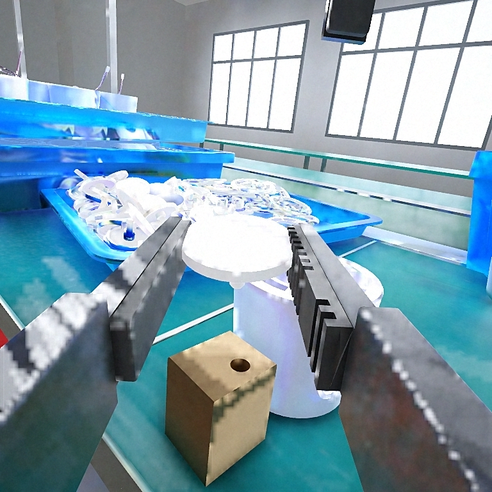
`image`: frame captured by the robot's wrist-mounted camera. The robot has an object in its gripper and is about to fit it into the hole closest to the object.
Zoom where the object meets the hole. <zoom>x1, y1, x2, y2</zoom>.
<zoom>110, 210, 330, 430</zoom>
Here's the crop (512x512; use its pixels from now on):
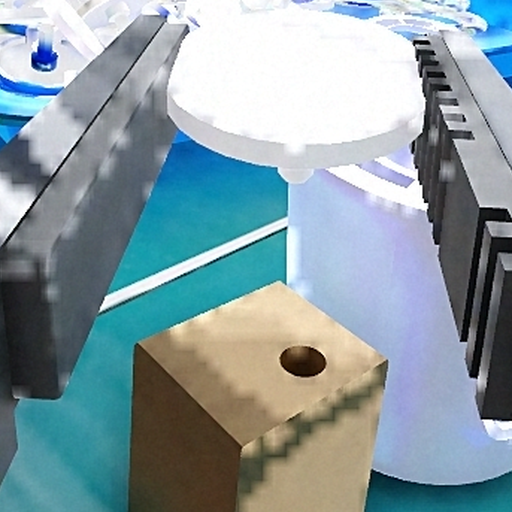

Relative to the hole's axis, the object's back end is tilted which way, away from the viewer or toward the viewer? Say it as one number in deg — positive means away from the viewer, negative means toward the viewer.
-11

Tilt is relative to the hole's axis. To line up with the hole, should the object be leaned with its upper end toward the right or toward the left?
Its upper end should be leaned toward the right.

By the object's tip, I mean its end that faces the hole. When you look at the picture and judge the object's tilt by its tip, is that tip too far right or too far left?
The tip is too far right.

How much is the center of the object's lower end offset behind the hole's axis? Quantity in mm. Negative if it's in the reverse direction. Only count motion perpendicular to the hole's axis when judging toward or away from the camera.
1.5

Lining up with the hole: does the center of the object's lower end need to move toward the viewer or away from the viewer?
toward
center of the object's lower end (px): (295, 176)
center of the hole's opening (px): (302, 360)
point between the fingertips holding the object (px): (301, 69)
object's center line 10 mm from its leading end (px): (298, 110)
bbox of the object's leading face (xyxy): [278, 166, 313, 187]
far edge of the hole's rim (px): (304, 345)
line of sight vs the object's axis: 53°
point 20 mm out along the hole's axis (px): (318, 234)
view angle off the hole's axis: 51°
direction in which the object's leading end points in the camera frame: [-0.05, 0.87, 0.49]
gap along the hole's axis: 27.2 mm
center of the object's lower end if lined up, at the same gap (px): (324, 185)
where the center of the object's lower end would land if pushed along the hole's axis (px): (276, 350)
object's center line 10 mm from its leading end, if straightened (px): (303, 104)
